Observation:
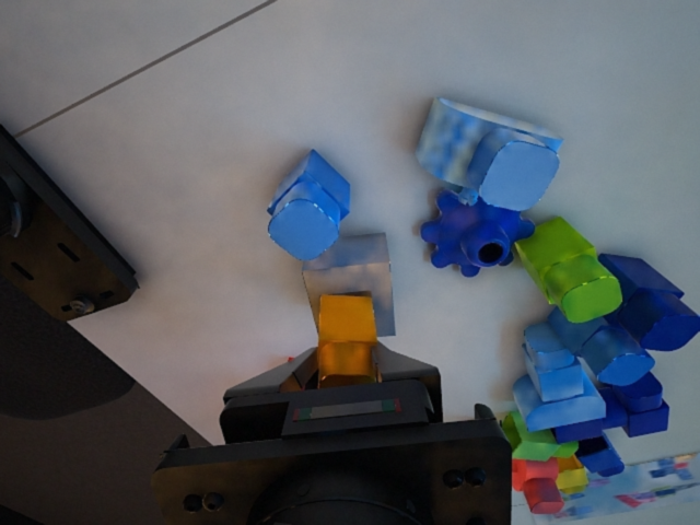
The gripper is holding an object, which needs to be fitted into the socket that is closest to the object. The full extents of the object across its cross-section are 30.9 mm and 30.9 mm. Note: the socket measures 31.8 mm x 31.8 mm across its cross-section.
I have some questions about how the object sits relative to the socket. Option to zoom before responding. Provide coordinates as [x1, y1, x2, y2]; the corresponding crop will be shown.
[260, 250, 410, 400]
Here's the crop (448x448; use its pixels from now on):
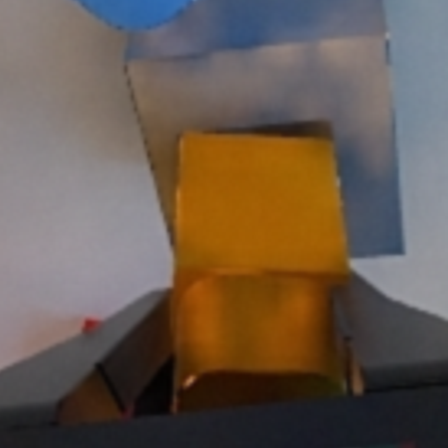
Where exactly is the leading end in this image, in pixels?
(251, 192)
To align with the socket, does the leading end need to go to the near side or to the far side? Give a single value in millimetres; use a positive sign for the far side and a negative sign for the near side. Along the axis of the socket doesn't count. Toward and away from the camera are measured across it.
-0.3
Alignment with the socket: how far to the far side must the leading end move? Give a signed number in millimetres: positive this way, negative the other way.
-0.3
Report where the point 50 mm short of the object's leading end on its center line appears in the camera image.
(257, 388)
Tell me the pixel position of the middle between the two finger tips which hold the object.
(256, 310)
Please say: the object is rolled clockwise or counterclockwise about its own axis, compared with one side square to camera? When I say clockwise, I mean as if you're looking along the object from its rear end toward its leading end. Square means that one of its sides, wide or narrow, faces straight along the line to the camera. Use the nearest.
Clockwise
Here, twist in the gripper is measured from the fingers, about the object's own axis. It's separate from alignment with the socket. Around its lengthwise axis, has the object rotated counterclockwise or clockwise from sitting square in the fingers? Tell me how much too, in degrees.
Clockwise, 12.3°
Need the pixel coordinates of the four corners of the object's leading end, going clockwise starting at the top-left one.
(181, 130), (333, 138), (316, 249), (175, 243)
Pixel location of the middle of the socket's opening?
(263, 183)
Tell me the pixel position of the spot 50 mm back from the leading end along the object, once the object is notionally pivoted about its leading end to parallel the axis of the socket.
(245, 395)
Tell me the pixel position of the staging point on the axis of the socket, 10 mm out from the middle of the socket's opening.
(262, 217)
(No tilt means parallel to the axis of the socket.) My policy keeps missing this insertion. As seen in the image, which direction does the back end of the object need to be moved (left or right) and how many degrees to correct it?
Left, 2.3 degrees
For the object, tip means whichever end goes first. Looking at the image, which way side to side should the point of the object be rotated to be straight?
Right
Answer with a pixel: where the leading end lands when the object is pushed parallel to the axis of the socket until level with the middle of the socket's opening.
(252, 184)
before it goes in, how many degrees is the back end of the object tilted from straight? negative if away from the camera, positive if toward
+1.9°
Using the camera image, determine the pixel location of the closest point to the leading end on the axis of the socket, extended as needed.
(263, 191)
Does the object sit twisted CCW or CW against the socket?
It sits twisted 12.6° CW.
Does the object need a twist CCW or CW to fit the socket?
It needs a 12.6° twist CCW.
